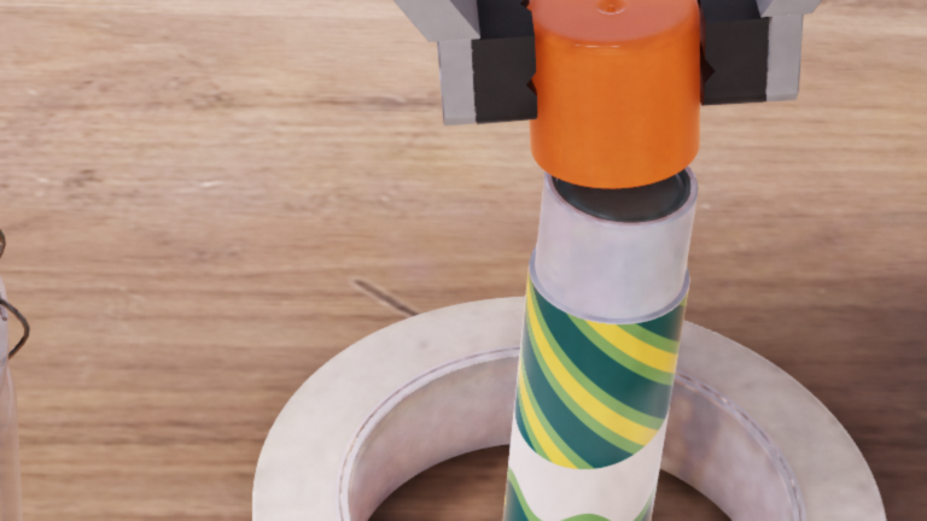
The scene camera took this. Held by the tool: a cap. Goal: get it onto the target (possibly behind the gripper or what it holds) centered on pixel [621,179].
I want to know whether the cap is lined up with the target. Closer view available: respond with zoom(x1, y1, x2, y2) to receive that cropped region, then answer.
zoom(500, 0, 830, 330)
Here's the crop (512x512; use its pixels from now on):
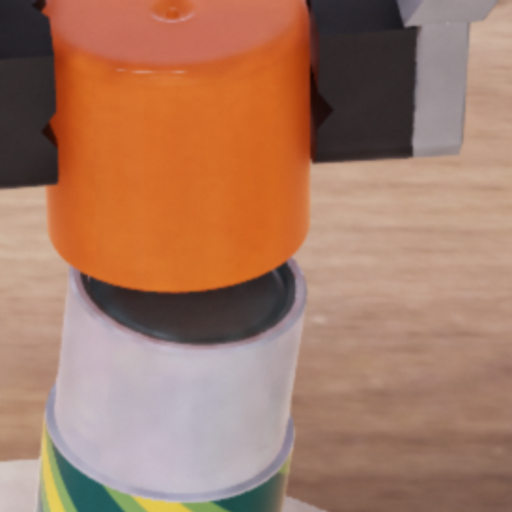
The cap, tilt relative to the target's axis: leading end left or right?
Right
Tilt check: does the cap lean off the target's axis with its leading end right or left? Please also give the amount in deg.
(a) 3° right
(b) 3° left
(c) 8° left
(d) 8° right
d
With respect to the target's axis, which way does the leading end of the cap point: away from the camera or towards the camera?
Towards
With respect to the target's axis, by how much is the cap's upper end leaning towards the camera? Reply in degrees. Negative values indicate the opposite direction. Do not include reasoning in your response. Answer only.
-4
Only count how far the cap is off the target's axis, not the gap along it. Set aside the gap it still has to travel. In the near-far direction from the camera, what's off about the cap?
It's too far from the camera.
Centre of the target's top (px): (188, 277)
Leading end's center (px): (178, 222)
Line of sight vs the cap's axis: 59°
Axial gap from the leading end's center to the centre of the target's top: 5.8 mm
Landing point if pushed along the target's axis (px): (172, 268)
